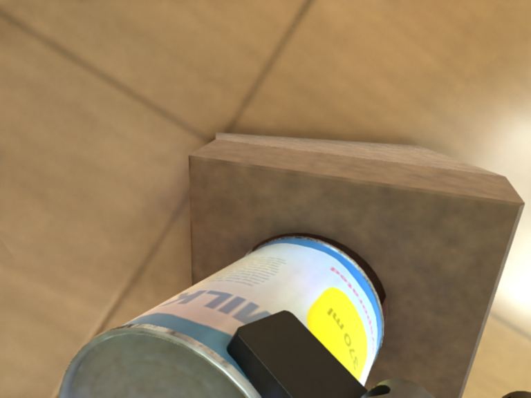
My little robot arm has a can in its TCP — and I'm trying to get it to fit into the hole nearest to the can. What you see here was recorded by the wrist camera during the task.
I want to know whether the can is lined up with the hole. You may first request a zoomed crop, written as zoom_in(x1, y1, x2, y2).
zoom_in(201, 68, 531, 398)
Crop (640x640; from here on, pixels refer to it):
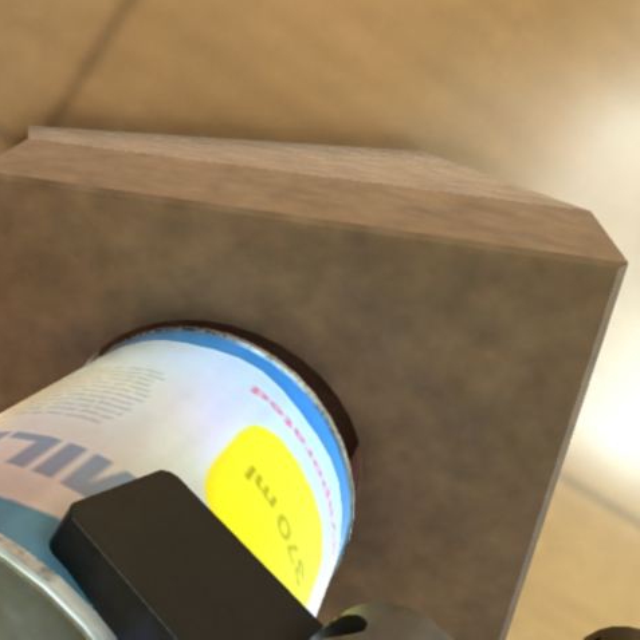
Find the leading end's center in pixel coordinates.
(196, 476)
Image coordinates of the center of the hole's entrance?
(204, 456)
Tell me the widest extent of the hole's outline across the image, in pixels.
308
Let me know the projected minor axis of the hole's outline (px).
244
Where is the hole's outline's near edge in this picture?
(247, 330)
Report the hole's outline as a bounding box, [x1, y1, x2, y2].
[62, 320, 362, 577]
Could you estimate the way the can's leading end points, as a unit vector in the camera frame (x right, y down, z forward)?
[0.42, -0.14, 0.90]
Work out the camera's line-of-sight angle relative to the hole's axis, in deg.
38
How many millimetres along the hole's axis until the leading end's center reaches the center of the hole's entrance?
10.1 mm
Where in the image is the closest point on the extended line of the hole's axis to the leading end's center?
(195, 480)
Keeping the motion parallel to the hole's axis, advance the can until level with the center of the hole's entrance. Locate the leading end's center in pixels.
(205, 451)
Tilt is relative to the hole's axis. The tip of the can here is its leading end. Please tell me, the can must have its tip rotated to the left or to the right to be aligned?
To the left.
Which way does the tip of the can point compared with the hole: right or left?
Right
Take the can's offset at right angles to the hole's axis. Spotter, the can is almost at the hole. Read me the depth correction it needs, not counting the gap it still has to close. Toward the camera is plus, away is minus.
-1.3 mm
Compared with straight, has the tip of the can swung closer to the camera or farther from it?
farther
